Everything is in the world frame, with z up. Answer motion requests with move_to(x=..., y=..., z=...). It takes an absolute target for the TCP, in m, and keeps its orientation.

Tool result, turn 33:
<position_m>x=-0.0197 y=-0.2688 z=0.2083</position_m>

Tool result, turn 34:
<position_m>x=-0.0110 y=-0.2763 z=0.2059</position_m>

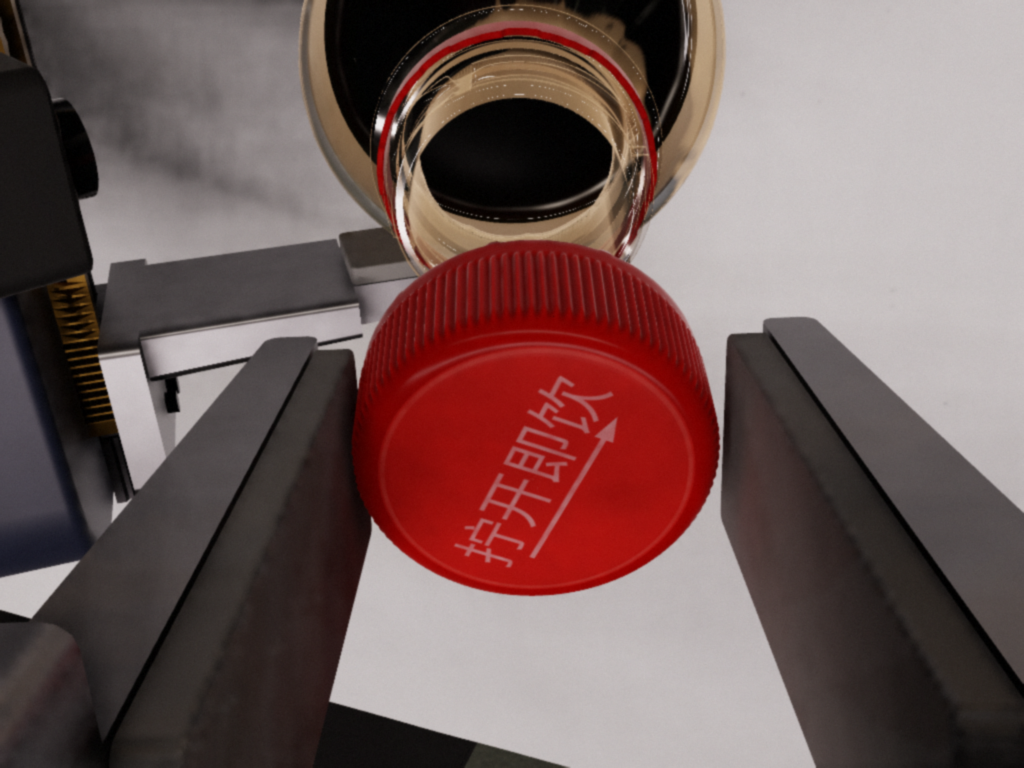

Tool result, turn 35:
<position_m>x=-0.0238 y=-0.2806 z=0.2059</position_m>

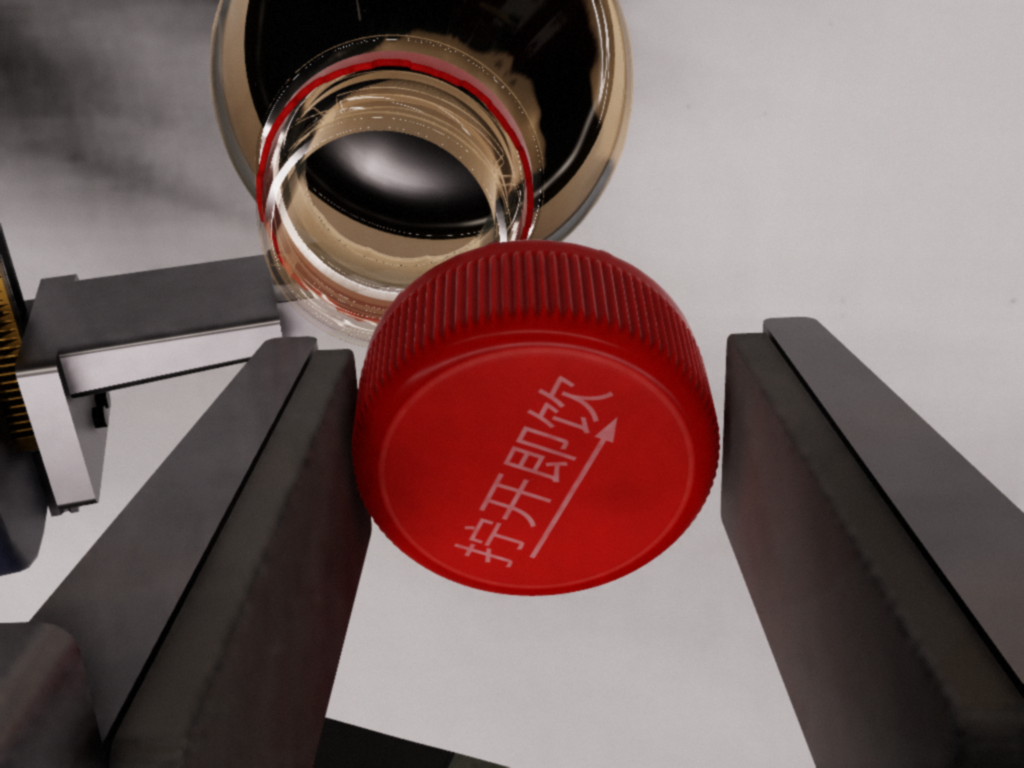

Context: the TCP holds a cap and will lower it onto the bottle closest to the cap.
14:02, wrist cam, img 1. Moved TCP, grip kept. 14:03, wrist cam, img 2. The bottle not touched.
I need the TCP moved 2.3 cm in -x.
move_to(x=-0.0468, y=-0.2806, z=0.2059)
